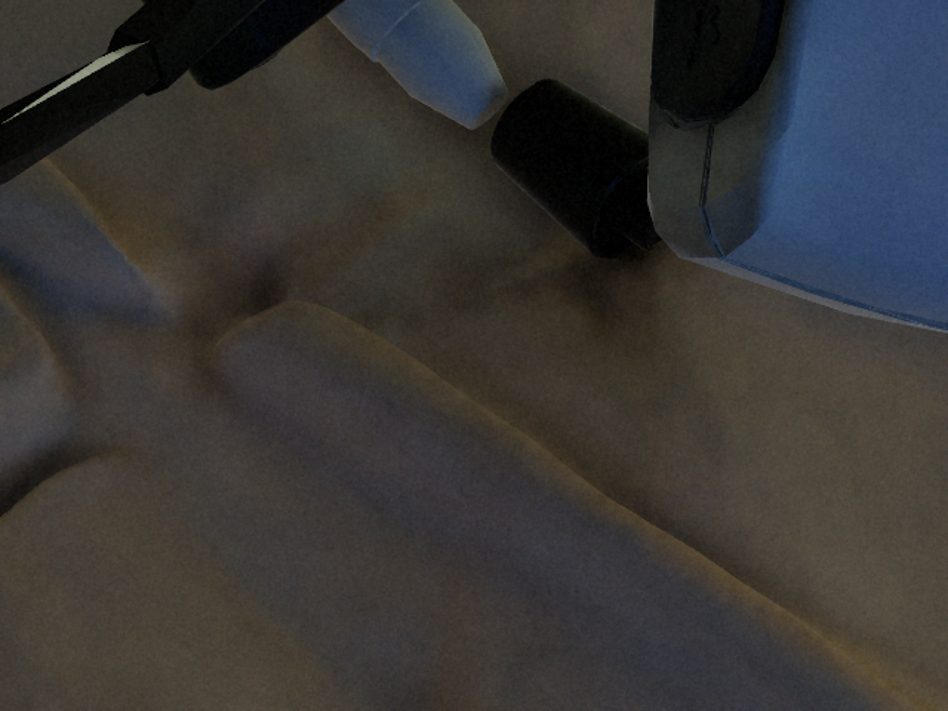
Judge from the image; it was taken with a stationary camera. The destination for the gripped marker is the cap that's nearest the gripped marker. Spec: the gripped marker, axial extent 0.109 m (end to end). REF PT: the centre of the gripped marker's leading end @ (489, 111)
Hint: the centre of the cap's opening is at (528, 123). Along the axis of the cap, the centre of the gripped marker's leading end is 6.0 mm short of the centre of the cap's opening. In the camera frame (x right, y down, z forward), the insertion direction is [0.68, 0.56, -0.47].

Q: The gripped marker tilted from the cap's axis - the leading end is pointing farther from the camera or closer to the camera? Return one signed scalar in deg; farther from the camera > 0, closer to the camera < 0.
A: 19.6
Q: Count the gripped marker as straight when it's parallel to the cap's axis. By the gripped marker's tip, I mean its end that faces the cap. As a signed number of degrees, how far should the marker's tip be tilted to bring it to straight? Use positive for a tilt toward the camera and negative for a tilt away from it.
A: +19.6°
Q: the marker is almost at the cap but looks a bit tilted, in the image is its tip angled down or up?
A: its tip is angled down.
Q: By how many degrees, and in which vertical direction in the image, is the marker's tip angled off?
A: 10.0° down
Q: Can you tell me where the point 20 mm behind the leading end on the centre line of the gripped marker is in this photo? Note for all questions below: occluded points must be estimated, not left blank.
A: (401, 16)
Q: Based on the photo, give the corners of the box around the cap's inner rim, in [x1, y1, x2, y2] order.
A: [492, 81, 563, 164]
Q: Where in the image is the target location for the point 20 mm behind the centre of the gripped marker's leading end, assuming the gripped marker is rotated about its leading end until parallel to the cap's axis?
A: (401, 44)
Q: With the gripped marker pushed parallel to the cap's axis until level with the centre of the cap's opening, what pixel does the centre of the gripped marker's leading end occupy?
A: (517, 132)
